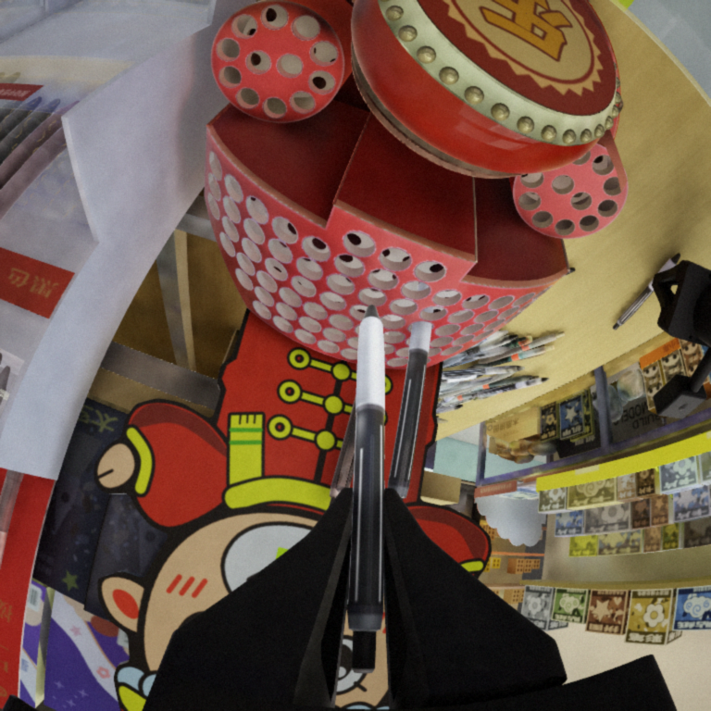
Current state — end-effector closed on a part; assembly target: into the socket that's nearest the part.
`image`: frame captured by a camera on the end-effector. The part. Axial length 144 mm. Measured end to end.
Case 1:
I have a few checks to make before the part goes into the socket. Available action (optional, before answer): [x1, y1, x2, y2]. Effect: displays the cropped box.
[310, 240, 430, 360]
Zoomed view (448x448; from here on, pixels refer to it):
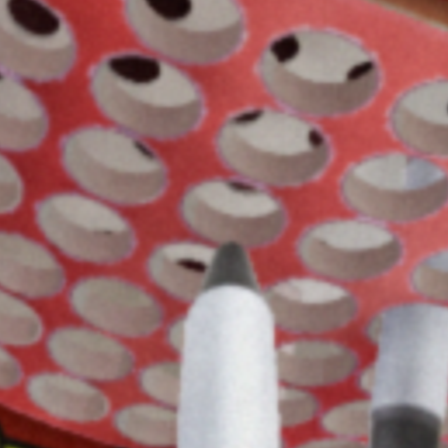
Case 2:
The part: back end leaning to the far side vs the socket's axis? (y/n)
no
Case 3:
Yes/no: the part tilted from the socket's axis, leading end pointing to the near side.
no
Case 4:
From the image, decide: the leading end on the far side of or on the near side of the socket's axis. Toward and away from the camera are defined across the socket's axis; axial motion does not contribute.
near side
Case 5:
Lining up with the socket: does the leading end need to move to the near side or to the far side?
far side
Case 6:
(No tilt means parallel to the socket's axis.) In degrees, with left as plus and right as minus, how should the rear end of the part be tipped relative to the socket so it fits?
+7.0°
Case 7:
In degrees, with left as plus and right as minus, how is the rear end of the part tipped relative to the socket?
-7.0°
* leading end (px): [230, 248]
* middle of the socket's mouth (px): [232, 214]
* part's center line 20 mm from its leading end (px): [229, 362]
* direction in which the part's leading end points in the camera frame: [0.04, -0.74, 0.67]
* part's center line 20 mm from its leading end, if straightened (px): [202, 384]
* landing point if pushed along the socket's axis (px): [240, 200]
